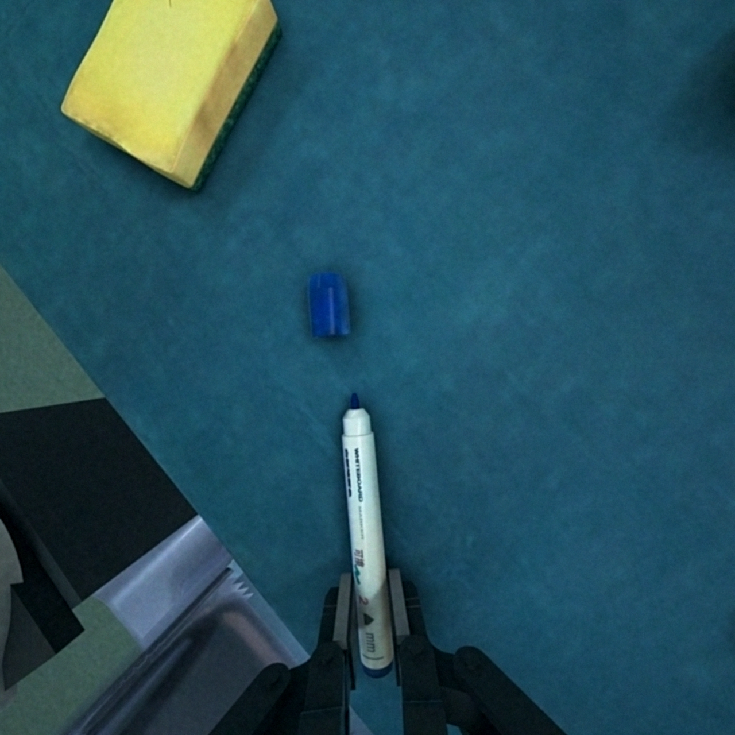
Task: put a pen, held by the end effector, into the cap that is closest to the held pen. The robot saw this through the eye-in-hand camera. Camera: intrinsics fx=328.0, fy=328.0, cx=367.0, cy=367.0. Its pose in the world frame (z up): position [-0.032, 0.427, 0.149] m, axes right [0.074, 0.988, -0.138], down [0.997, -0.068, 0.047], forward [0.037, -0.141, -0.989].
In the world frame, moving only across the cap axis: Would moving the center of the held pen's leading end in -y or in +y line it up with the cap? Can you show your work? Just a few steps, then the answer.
Move right ≈ -9.0 mm, along [0.00, 0.98, -0.22]
Move away from the camera ≈ 0.3 mm, along [-0.01, -0.22, -0.98]
y: -9.0 × 0.98 + 0.3 × -0.22 = -8.9 mm
Final answer: -y

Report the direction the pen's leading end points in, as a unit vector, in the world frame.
[-0.99, -0.03, -0.10]

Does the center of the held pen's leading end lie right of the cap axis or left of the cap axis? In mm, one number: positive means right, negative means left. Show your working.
Leading end at [354, 393], cap at [331, 336]
Gap along the axis ≈ 28.8 mm
Pushed straight in, it lands at [349, 335]
Its miss has a component of 18.4 px right
Scale that way ≈ 2.04 px/mm
Offset = 18.4 / 2.04 = 9.0 mm
Final answer: 9.0

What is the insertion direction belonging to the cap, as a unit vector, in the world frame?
[-1.00, 0.00, 0.01]

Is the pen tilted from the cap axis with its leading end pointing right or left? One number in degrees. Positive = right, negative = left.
0

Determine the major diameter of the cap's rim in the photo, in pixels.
28 px

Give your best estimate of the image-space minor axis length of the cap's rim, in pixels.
2 px

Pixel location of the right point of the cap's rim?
[345, 335]

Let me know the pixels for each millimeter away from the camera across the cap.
0.1

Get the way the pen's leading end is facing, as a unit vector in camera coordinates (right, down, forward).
[-0.09, -0.99, 0.06]

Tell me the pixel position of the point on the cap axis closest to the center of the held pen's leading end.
[335, 394]

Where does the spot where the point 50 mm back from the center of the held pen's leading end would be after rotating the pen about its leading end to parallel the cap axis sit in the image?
[361, 491]
